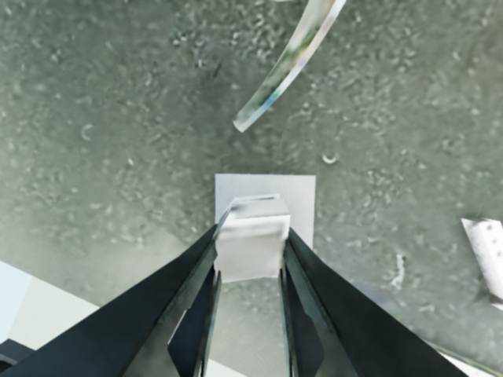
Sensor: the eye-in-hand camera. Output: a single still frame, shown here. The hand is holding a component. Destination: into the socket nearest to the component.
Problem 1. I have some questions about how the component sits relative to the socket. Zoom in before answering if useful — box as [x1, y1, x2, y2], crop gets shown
[180, 150, 310, 280]
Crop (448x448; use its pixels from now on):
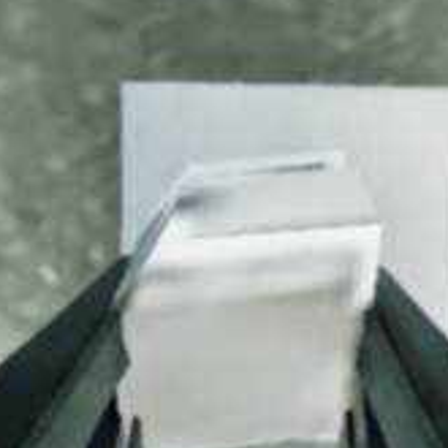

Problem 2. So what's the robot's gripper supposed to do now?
Tilt the component's back end 12.4° up in the image, pivoting on its leading end. Move the component 5.6 mm down in the image. Then guide it straight in.

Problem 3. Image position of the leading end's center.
[243, 283]

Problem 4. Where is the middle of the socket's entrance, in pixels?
[244, 262]

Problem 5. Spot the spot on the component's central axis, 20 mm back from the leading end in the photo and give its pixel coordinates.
[240, 364]

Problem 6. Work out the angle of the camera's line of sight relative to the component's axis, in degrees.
29.9°

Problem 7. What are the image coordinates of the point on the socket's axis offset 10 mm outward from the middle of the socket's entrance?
[243, 277]

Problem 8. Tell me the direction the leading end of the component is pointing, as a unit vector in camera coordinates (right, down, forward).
[0.02, -0.29, 0.96]

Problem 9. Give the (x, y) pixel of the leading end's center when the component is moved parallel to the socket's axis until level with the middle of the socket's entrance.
[245, 235]

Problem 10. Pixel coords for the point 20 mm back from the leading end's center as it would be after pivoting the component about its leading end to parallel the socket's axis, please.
[242, 332]
